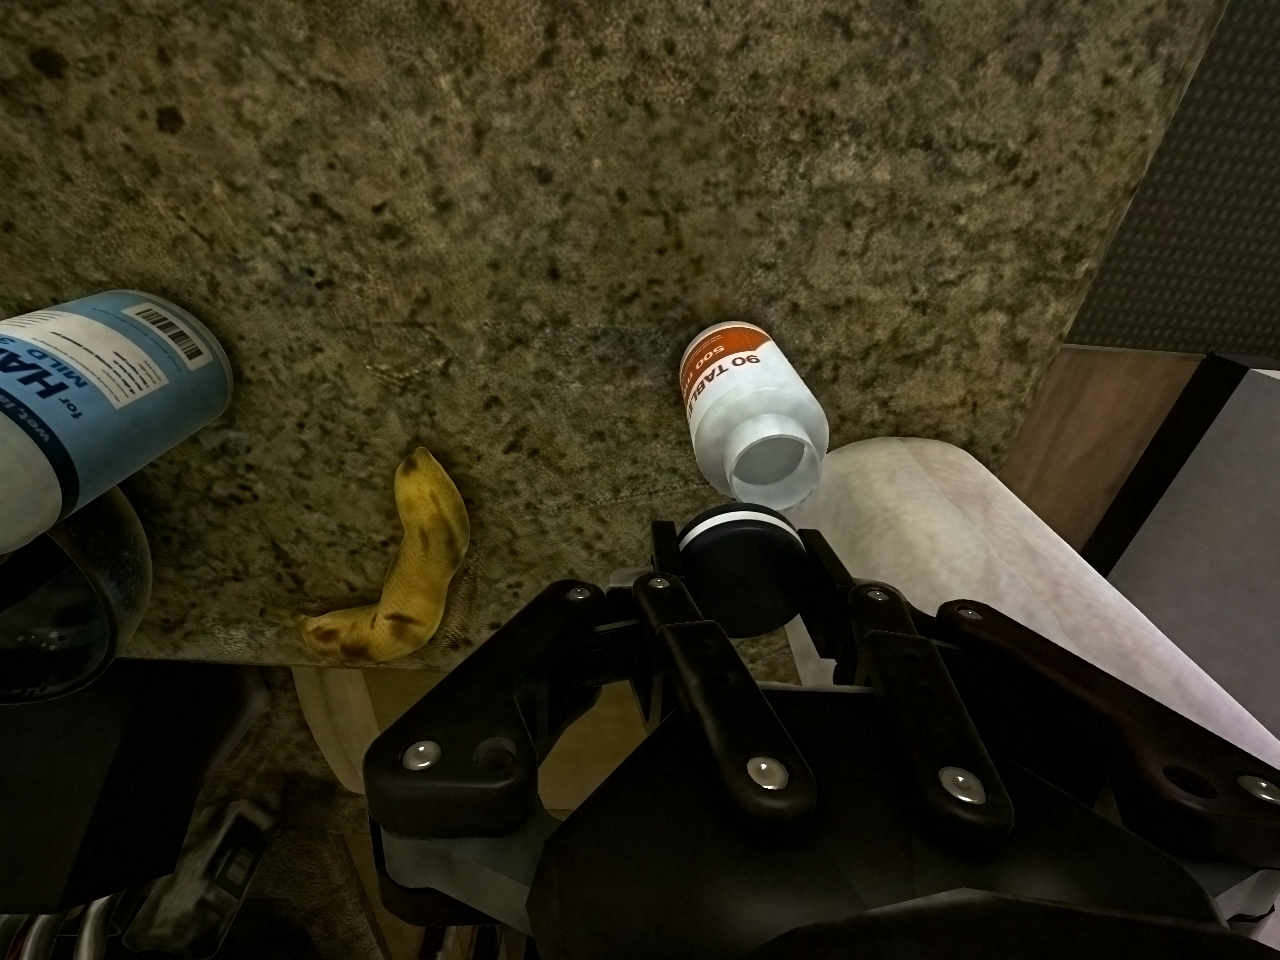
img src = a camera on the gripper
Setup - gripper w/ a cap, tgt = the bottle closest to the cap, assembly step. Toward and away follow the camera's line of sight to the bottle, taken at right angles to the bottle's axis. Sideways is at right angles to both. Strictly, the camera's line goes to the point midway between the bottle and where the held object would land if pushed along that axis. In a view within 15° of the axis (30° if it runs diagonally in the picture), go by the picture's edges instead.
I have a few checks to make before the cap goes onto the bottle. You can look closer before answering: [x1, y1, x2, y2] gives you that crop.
[560, 370, 870, 680]
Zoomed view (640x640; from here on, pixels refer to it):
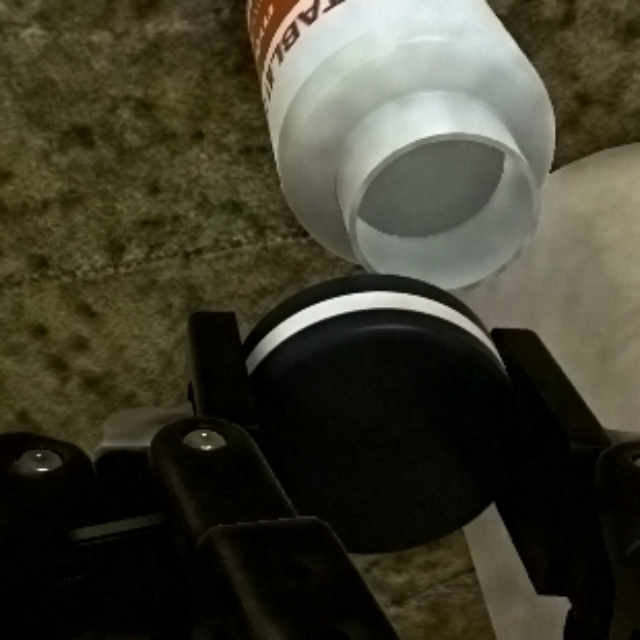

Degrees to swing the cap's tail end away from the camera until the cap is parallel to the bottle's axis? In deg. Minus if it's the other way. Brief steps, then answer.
If it were straight, the cap would be seen about 41° from end-on
It's seen about 37° from end-on
Its tail end leans 41 - 37 = 4° towards the camera, so its leading end points away from the camera
Final answer: 4

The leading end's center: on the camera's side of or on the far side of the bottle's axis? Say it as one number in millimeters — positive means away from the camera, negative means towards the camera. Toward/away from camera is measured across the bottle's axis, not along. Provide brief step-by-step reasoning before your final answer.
Leading end at [363, 388], bottle at [444, 218]
Gap along the axis ≈ 30.0 mm
Pushed straight on, it lands at [334, 275]
Its miss has a component of 20.4 px away from the camera
Scale that way ≈ 4.92 px/mm
Offset = 20.4 / 4.92 = 4.1 mm
Final answer: 4.1

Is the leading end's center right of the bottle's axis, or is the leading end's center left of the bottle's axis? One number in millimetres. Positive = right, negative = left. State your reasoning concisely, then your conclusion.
Leading end at [363, 388], bottle at [444, 218]
Gap along the axis ≈ 30.0 mm
Pushed straight on, it lands at [334, 275]
Its miss has a component of 122.5 px left
Scale that way ≈ 6.05 px/mm
Offset = 122.5 / 6.05 = 20.2 mm
Final answer: -20.2
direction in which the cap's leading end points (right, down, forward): [0.01, -0.46, 0.89]
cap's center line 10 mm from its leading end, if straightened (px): [375, 434]
